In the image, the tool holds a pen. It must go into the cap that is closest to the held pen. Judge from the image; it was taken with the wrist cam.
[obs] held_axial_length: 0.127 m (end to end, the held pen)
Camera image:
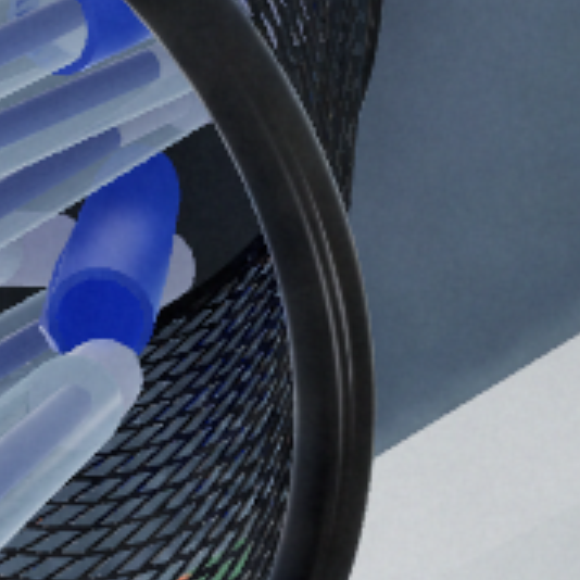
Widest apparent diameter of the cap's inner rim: 88 px
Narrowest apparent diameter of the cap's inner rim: 80 px
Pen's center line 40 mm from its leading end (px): (30, 441)
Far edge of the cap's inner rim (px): (89, 358)
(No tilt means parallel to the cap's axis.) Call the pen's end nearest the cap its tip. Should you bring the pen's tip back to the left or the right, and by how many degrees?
The left, 8°
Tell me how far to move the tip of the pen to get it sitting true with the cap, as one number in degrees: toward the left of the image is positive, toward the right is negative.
8°
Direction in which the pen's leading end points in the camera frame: [0.21, -0.20, 0.96]
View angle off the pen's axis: 14°
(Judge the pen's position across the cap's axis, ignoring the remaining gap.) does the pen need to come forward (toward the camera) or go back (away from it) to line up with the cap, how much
forward, 1 mm
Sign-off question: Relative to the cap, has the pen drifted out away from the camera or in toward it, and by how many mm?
Out away from the camera, 1 mm
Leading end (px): (131, 352)
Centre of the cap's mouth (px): (100, 319)
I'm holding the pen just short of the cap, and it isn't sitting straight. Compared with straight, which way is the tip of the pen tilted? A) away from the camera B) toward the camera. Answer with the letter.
A
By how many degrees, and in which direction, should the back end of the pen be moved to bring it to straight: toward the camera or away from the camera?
11°, away from the camera
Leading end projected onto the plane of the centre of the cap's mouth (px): (135, 338)
